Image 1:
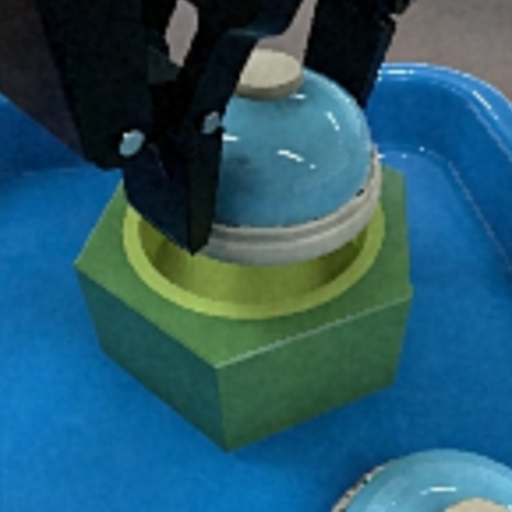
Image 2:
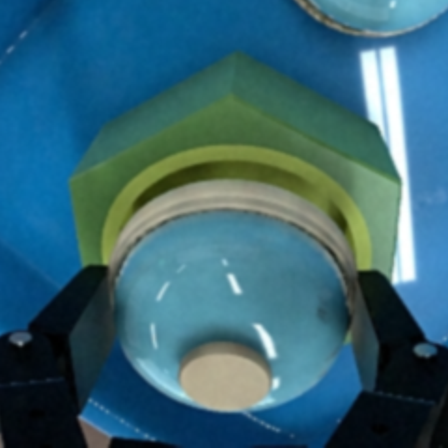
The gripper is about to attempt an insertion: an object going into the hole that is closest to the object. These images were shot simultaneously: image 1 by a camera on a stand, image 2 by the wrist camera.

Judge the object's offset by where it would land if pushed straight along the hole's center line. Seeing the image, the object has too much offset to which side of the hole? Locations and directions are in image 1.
The right
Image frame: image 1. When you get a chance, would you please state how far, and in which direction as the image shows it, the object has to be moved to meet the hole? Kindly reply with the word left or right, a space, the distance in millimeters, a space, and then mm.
left 3.3 mm
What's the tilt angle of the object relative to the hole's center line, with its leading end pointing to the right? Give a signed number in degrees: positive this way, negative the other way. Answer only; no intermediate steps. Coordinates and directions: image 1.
0
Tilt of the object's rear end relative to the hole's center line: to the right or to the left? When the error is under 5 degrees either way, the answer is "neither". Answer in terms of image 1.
neither
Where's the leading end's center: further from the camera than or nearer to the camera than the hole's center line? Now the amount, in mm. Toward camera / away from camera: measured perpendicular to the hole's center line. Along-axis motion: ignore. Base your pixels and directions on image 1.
Nearer, 3.1 mm
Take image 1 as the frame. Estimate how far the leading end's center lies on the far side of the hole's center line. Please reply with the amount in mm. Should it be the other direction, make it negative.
-3.1
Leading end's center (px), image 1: [264, 184]
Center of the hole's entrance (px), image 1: [255, 213]
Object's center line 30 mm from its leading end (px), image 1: [263, 97]
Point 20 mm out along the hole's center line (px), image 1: [253, 163]
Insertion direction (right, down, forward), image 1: [-0.01, 0.79, 0.61]
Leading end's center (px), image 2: [233, 282]
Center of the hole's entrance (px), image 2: [235, 265]
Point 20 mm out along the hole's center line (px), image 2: [231, 308]
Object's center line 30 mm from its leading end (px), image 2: [226, 357]
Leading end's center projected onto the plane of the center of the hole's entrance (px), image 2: [235, 253]
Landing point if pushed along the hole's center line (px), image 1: [265, 219]
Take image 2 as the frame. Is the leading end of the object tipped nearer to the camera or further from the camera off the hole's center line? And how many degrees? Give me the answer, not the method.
0 degrees
